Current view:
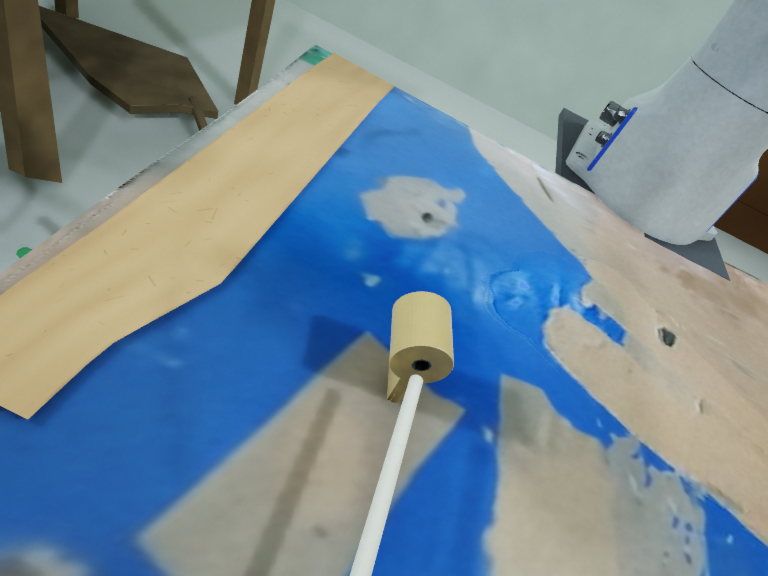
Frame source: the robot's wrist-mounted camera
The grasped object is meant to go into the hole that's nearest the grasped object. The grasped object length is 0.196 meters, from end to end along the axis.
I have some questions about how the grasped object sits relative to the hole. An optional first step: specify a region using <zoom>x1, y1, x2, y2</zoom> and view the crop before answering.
<zoom>360, 350, 470, 460</zoom>
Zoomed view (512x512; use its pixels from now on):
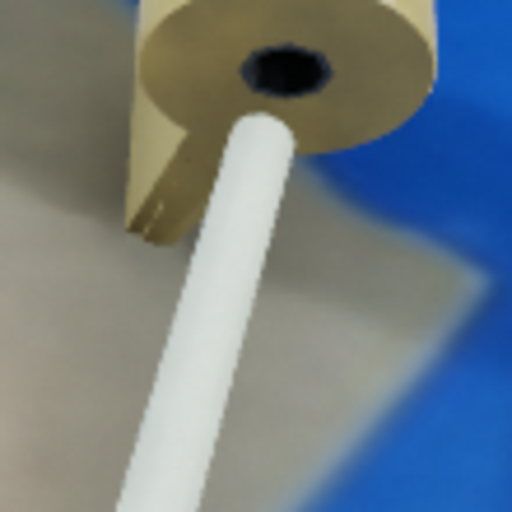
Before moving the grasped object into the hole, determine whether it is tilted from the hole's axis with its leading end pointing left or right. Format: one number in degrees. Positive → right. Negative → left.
12
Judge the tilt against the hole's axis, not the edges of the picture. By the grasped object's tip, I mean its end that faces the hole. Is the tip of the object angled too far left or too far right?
Too far right
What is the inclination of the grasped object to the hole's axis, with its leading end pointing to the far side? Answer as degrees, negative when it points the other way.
5
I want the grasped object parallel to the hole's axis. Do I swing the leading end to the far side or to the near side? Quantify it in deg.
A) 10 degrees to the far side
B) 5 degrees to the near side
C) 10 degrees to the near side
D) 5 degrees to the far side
B
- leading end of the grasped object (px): (265, 129)
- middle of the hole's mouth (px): (286, 72)
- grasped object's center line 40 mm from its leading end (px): (169, 464)
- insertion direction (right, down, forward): [0.05, -0.71, 0.70]
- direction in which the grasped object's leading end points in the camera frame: [0.26, -0.63, 0.73]
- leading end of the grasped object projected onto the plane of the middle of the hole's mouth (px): (266, 71)
